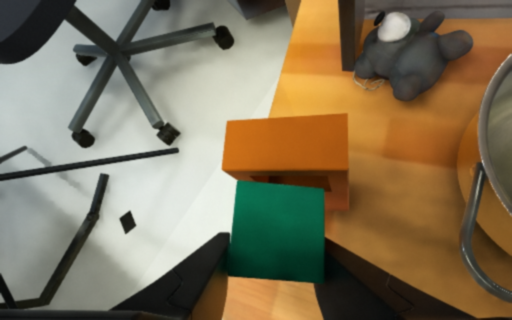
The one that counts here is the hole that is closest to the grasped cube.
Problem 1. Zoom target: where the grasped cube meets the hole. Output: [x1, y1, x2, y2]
[130, 40, 400, 310]
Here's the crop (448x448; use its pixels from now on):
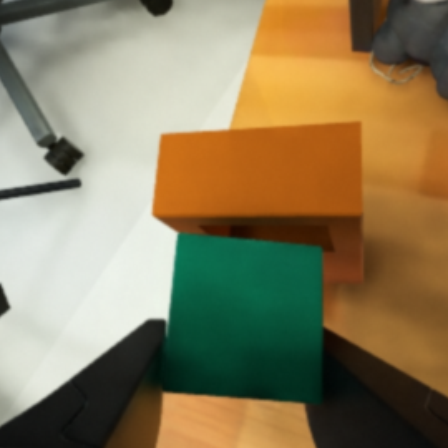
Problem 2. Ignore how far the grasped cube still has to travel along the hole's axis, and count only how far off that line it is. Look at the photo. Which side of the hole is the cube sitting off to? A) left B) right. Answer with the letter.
A
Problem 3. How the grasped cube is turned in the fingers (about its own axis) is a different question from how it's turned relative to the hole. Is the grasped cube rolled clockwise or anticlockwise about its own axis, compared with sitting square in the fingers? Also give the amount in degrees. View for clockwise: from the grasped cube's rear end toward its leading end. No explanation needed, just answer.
clockwise, 2°
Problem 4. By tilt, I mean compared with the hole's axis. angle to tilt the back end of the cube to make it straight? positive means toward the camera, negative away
-3°
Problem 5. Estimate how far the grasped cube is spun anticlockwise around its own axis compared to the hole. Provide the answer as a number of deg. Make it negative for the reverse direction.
-22
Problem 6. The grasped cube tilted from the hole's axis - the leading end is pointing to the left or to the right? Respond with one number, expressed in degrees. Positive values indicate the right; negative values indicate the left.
0
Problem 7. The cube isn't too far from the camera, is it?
No, it isn't.
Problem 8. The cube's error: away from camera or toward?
Toward the camera.
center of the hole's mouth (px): [270, 239]
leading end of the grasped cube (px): [240, 254]
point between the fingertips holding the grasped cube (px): [222, 344]
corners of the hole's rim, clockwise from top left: [196, 225], [327, 225], [334, 251], [229, 250]
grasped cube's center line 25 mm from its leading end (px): [233, 371]
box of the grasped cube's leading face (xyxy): [174, 231, 323, 272]
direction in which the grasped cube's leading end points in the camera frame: [0.08, -0.94, 0.33]
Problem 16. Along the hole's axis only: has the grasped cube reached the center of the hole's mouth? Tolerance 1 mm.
no
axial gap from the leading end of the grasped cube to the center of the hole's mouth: 7.3 mm
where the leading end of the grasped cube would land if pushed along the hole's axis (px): [241, 223]
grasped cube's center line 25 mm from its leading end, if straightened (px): [233, 371]
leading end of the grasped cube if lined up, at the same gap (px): [269, 267]
